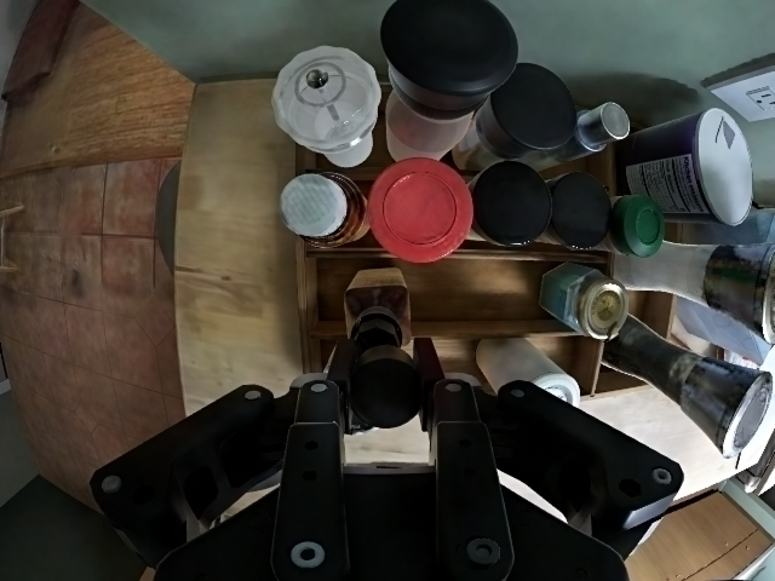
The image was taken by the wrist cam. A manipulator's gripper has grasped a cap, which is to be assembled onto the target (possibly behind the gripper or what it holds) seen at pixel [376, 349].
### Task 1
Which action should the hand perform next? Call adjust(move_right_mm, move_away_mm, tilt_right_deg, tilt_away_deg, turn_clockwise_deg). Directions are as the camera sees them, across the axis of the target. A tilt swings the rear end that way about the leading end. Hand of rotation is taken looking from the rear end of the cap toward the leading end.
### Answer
adjust(-4.2, -4.0, 0, 5, 0)
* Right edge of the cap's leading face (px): (417, 376)
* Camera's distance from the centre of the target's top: 15.2 cm
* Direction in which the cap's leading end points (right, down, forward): [-0.01, -0.10, 1.00]
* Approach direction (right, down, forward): [-0.01, -0.18, 0.98]
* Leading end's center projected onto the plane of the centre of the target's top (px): (385, 358)
